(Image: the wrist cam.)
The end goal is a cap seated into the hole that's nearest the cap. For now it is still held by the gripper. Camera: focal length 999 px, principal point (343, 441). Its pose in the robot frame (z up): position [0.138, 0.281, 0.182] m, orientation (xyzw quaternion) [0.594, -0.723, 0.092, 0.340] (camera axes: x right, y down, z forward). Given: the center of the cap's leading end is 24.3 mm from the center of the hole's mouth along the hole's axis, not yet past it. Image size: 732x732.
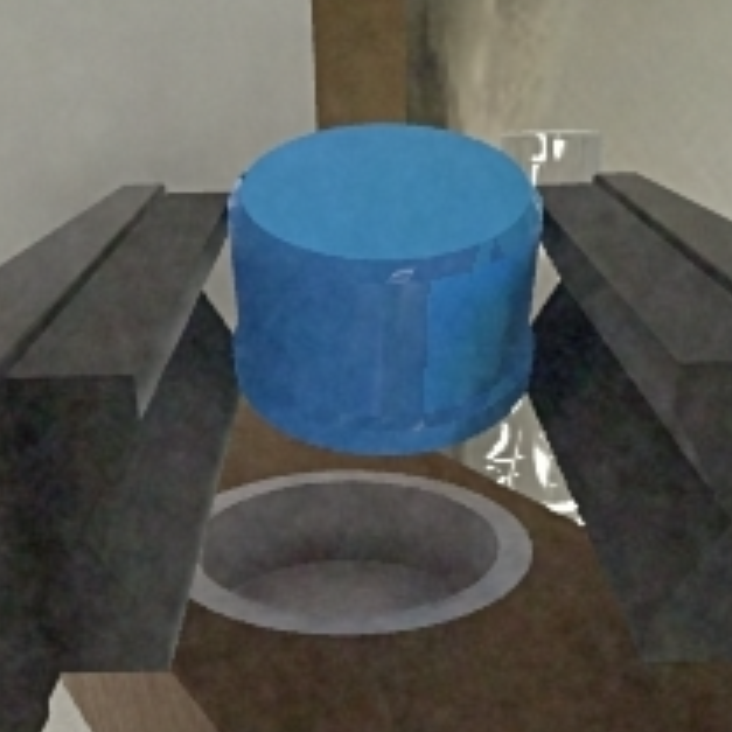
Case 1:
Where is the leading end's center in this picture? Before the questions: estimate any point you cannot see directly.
(382, 357)
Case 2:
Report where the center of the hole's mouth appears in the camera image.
(346, 538)
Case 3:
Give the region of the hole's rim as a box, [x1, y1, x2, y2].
[194, 481, 499, 615]
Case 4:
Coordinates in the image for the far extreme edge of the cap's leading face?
(380, 278)
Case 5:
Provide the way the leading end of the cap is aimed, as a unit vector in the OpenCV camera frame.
[0.02, 0.75, 0.66]
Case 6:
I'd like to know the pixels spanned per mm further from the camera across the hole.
3.5
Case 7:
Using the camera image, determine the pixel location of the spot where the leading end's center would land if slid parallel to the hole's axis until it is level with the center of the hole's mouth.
(381, 553)
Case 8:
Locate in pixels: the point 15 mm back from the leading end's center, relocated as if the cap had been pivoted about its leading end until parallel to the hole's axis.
(383, 220)
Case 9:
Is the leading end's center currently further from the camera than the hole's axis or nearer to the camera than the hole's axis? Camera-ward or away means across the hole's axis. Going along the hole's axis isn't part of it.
nearer
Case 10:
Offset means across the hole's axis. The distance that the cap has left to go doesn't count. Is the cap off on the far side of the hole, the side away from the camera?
No
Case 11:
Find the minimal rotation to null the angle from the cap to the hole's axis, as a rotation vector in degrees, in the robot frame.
[1, 17, -13]
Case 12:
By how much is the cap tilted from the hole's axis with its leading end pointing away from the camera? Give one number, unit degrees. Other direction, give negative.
21
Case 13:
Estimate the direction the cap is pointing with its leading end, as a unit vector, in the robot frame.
[-0.95, -0.16, -0.28]
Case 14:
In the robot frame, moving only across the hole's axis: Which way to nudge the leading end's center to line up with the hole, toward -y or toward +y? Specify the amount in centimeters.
0.1 cm +y
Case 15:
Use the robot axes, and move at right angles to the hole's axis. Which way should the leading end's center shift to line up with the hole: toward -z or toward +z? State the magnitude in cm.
0.6 cm -z
